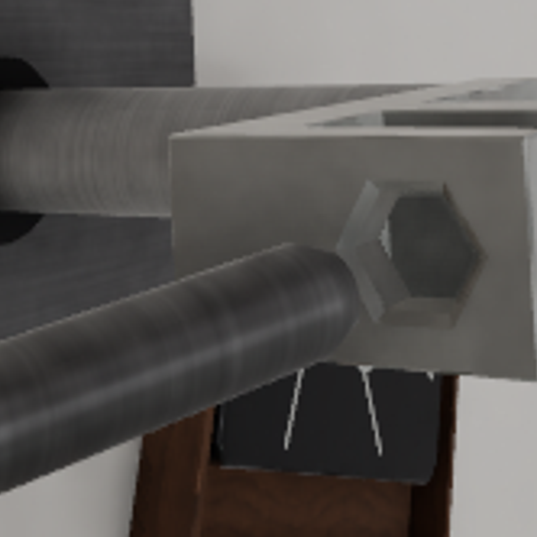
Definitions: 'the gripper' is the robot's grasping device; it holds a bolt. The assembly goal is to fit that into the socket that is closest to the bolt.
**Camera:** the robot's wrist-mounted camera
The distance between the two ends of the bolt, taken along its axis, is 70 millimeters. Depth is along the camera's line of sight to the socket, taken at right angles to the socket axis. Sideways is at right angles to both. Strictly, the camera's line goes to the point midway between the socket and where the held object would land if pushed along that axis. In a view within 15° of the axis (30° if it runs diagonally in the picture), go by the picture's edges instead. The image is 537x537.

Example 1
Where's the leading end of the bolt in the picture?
(334, 289)

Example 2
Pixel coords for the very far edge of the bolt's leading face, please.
(308, 302)

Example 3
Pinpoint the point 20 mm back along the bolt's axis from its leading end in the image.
(90, 382)

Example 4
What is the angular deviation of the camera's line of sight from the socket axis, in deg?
26°

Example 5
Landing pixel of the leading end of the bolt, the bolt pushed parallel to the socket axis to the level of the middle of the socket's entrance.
(411, 256)

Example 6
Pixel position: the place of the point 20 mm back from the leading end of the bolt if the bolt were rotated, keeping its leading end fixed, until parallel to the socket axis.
(179, 357)

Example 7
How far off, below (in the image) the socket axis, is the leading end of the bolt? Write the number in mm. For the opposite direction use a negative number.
0.4

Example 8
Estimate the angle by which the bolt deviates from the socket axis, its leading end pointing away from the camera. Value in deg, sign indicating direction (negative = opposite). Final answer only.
-23

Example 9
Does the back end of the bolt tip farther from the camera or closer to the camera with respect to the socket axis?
Farther
